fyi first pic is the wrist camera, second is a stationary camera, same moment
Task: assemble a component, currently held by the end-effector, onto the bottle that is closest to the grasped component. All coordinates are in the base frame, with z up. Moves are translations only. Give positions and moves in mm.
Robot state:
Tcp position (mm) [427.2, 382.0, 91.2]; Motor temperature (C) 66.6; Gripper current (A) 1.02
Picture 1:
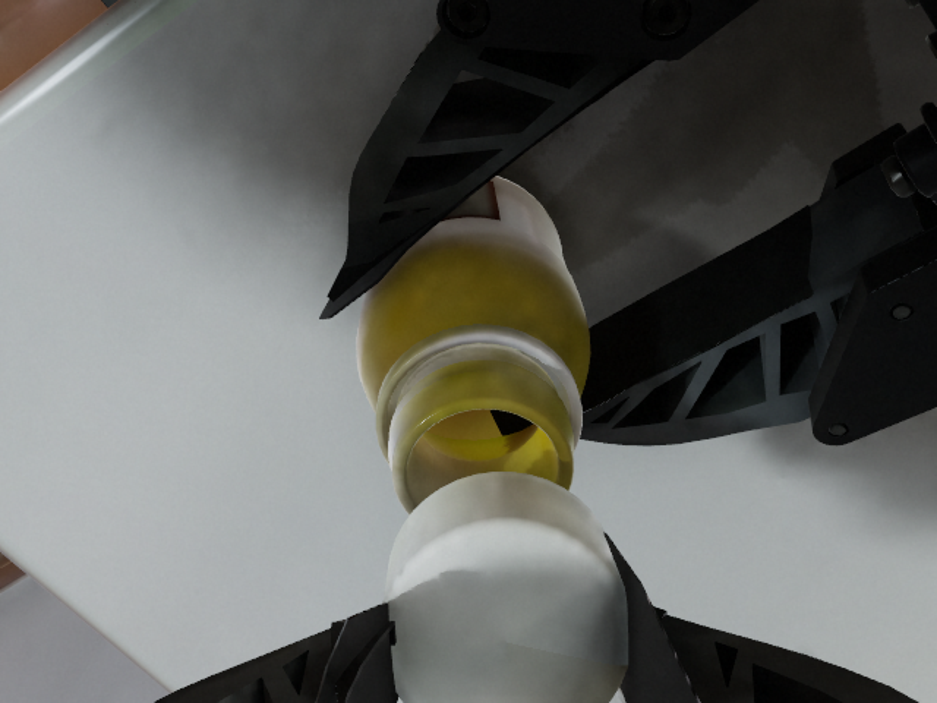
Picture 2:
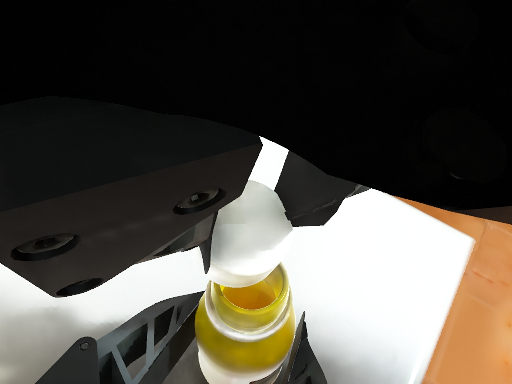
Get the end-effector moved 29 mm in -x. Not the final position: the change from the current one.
[-29.0, 0.0, 0.0]
